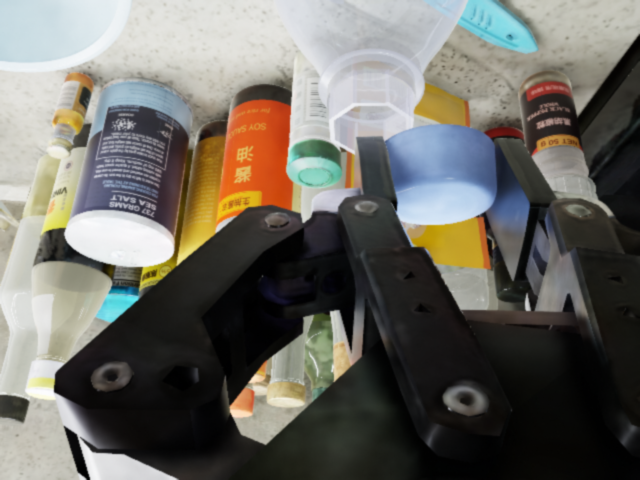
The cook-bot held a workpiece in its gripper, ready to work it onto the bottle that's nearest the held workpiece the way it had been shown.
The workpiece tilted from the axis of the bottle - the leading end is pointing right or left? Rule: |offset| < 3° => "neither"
neither
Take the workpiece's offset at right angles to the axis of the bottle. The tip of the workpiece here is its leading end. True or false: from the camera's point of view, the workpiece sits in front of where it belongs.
True
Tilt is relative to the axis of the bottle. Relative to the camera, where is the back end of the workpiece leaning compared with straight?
Away from the camera
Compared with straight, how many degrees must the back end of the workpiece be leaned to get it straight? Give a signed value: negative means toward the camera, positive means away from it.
-7°
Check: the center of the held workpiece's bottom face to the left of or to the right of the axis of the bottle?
right
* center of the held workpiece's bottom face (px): (434, 154)
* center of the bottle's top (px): (370, 130)
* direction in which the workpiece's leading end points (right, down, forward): [0.01, -0.93, 0.36]
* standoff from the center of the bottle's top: 16 mm
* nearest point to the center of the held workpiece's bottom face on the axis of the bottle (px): (371, 173)
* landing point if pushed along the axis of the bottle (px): (431, 109)
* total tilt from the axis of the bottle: 7°
